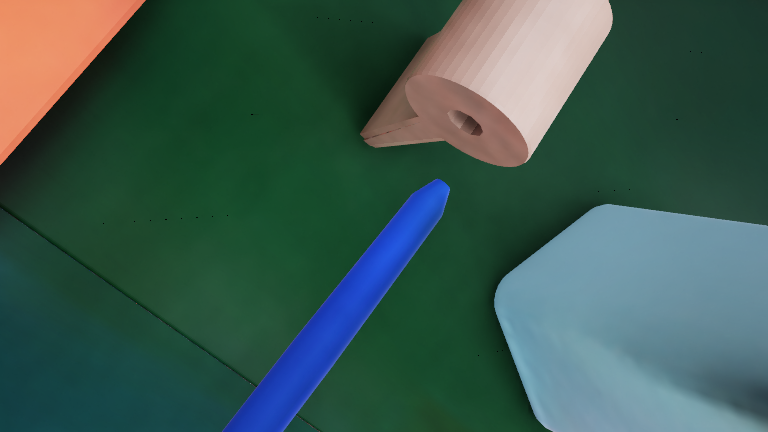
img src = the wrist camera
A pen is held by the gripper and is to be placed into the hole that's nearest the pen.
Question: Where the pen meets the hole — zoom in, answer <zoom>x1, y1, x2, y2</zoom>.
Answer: <zoom>250, 20, 560, 330</zoom>
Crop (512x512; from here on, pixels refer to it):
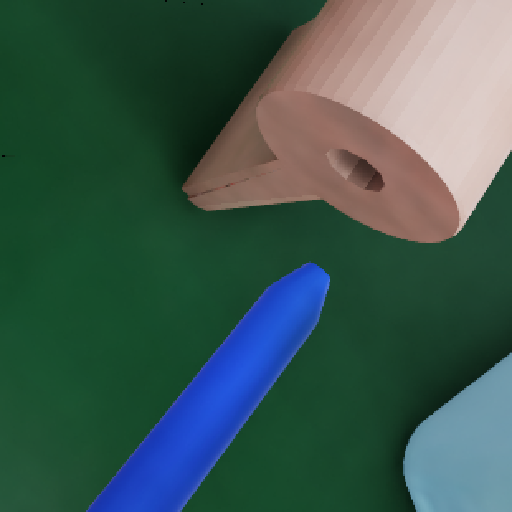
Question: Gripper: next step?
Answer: Tilt the pen's back end 4 deg right, pivoting on its leading end. Shift the pen 2.8 mm left and 3.1 mm farther from the camera. Then push it straight in.
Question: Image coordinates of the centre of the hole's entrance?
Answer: x=355, y=170
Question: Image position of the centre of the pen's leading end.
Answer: x=318, y=271
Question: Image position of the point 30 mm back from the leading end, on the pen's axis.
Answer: x=146, y=494
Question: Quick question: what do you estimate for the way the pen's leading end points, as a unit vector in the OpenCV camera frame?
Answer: [0.60, -0.76, 0.26]
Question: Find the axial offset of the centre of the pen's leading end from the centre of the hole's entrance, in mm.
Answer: 13.5 mm
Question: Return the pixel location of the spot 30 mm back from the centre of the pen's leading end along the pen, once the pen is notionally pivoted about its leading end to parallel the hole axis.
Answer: x=162, y=507
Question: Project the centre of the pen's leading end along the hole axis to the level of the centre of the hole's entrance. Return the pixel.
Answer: x=382, y=174
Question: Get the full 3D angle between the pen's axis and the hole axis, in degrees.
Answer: 4 deg
